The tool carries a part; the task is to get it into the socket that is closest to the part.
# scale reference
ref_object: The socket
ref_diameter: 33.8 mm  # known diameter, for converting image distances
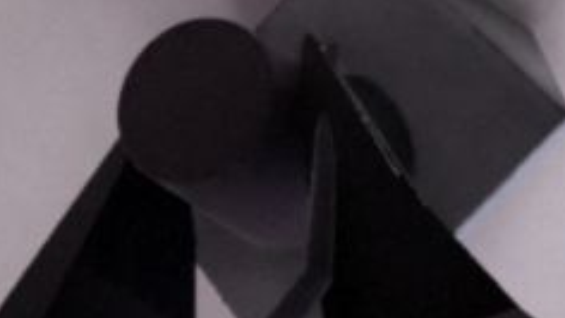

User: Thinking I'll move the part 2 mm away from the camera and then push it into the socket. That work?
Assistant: Not yet. That move goes the wrong way. Swing the part's rear end 12° down in the image, pivoting on its leading end. Move the part 2 mm towards the camera. Then guide it straight in.
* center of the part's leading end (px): (287, 154)
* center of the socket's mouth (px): (320, 162)
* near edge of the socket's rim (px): (414, 158)
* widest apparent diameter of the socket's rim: 199 px
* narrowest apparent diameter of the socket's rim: 182 px
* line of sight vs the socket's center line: 19°
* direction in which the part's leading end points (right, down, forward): [0.29, 0.42, 0.86]
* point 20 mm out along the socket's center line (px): (276, 164)
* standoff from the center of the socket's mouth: 10 mm
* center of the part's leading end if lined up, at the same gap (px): (299, 163)
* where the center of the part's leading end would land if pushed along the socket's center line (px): (308, 153)
